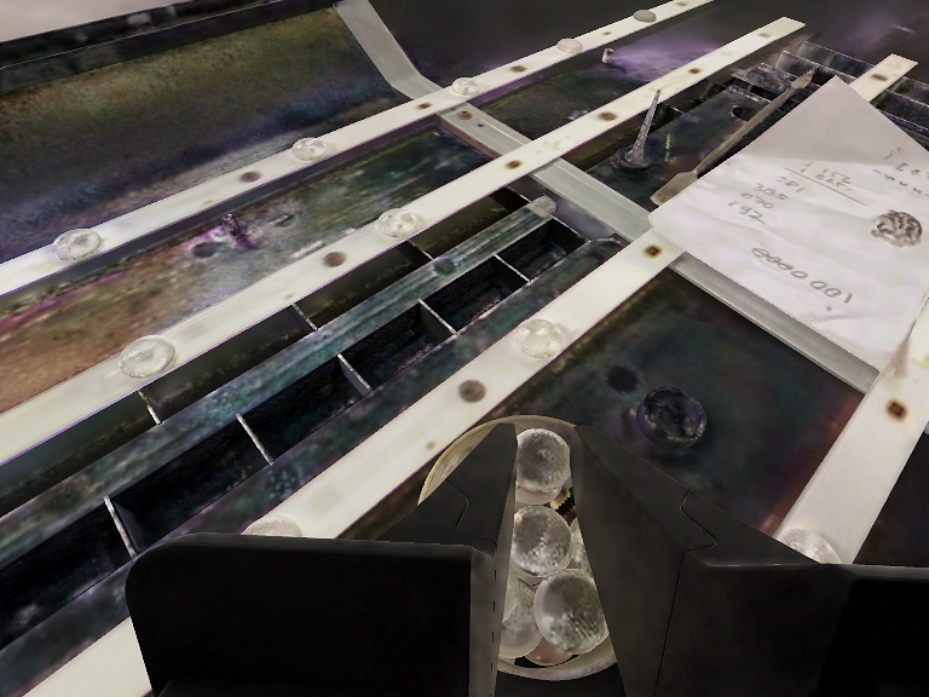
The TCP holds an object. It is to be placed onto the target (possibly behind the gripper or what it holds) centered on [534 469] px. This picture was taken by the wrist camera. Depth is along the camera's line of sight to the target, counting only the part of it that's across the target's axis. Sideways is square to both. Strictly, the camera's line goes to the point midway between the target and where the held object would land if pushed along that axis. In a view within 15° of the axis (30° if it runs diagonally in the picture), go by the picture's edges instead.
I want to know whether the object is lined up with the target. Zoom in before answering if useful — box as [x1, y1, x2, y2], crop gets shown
[470, 390, 600, 520]
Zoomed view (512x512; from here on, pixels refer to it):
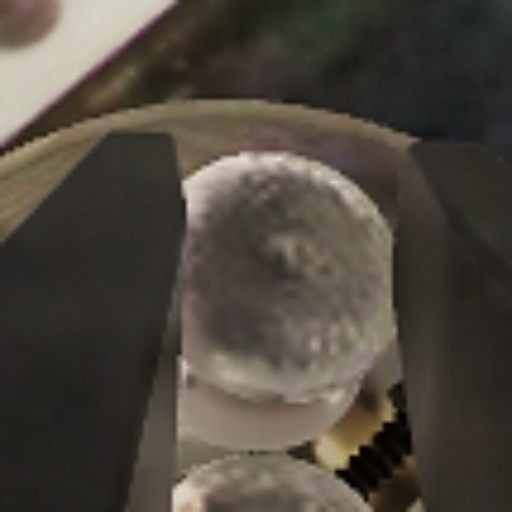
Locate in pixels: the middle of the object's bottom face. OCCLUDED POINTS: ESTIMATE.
(271, 278)
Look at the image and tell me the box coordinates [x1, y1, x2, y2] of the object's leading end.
[143, 157, 400, 407]
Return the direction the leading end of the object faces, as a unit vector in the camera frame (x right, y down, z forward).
[0.01, 0.50, 0.86]
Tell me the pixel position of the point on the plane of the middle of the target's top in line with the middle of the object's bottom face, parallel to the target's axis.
(255, 314)
